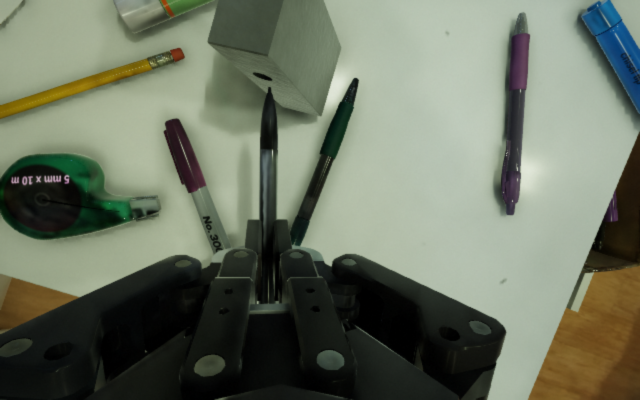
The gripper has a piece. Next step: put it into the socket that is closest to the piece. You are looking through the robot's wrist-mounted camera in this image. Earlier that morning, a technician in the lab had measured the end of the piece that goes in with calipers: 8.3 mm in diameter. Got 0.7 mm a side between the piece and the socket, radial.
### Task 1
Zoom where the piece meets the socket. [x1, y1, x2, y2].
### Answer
[220, 60, 330, 170]
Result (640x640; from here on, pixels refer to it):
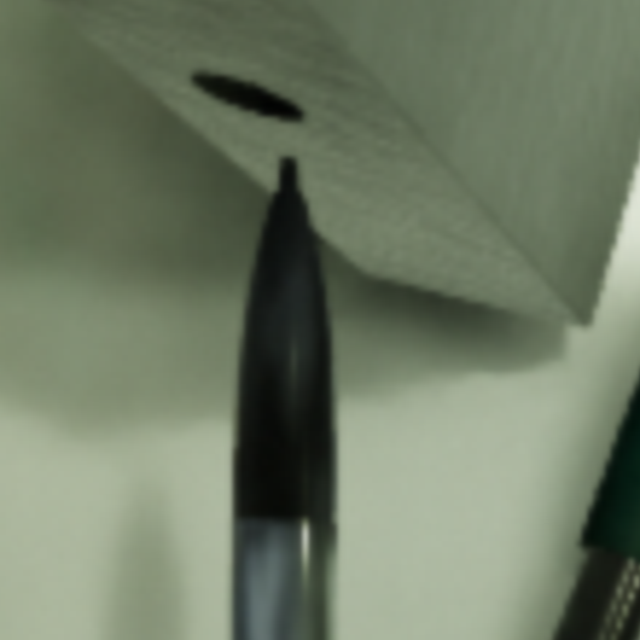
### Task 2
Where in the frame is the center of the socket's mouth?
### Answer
[247, 97]
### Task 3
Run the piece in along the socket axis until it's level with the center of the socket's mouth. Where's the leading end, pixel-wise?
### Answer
[309, 89]
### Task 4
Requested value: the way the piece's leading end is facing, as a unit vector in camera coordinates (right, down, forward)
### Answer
[0.03, -0.99, -0.10]
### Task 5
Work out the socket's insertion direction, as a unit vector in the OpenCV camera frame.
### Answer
[0.28, -0.96, -0.04]
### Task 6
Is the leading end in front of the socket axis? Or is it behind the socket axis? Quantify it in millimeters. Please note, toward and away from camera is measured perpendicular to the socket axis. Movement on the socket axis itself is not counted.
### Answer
9.5 mm in front
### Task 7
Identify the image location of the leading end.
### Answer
[289, 158]
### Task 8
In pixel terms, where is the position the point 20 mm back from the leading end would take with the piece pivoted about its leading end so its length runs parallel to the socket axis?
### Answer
[219, 403]
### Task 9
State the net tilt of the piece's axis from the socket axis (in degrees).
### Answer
15.1
